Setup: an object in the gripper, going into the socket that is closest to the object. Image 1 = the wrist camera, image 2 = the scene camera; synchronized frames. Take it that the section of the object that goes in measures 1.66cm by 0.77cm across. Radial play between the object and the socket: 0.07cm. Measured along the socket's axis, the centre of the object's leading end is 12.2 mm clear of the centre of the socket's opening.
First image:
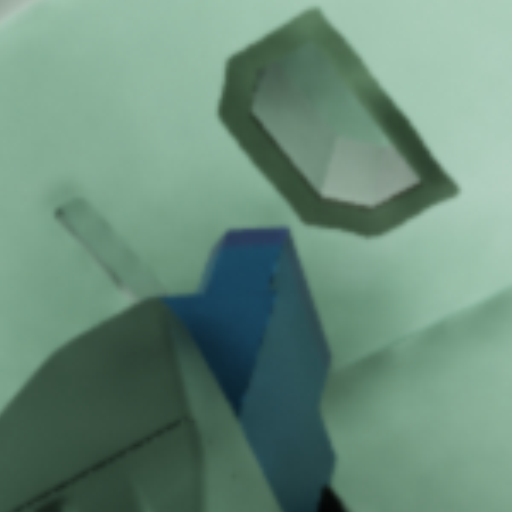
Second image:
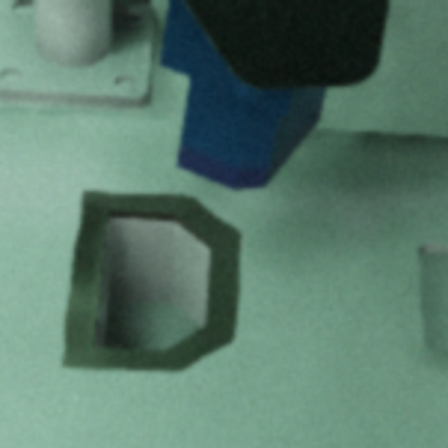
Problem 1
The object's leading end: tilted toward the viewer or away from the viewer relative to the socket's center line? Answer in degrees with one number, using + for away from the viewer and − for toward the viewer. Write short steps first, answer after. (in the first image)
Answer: Leading end at (270, 296)
10 mm back along its center line: (245, 377)
If it were straight, that would be at (249, 367)
The difference has a component of 10.9 px away from the viewer
At about 8.75 px/mm, that's 10.9 / 8.75 = 1.2 mm
Its tail end leans asin(1.2 / 10) = 7° that way, so its leading end points toward the viewer
So: -7
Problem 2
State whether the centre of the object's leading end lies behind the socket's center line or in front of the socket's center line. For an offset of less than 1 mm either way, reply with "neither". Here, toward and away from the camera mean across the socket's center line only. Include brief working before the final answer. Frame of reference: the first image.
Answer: The first image: leading end at (270, 296), socket at (325, 135)
The second image: leading end at (254, 137), socket at (155, 280)
Let g be the gap along the axis, d the offset away from the first image's camera, and s the offset to the right in the first image
s ≈ -0.6 mm
In the first image it looks 15.4 mm out along the axis: 0.56 g + 0.83 d = 15.4
In the second image it looks 8.6 mm across the axis (right is positive): 0.79 d - 0.61 s = 8.6
Solving: g = 12.1 mm, d = 10.4 mm
So: behind
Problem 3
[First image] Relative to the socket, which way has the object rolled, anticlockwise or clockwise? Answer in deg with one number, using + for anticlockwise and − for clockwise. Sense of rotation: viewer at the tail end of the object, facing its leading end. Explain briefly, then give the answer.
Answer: Across its leading end, its midline runs from (230, 298) to (311, 294)
Matched to the socket, that would run from (237, 309) to (304, 283)
So it's rolled about 21° clockwise
So: -21
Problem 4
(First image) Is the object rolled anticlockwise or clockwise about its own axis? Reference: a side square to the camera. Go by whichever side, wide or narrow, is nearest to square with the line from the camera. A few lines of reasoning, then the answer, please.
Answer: Across its leading end, its midline runs from (230, 298) to (311, 294)
Square to the camera, that would run from (230, 284) to (311, 308)
So it's rolled about 27° anticlockwise
So: anticlockwise
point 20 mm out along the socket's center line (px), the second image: (158, 103)
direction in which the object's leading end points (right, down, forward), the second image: [-0.17, 0.68, 0.72]
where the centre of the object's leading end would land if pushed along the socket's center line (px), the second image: (246, 240)
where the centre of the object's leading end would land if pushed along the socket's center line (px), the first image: (293, 218)
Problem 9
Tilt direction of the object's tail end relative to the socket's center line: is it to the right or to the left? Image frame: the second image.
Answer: right
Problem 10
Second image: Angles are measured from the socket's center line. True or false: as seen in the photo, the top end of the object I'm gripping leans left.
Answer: False
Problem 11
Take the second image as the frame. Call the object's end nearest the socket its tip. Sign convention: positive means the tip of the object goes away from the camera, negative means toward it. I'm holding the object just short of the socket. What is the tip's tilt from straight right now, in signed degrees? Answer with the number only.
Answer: -4
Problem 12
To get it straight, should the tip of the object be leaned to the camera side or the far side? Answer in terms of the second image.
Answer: Lean it 4° to the far side.
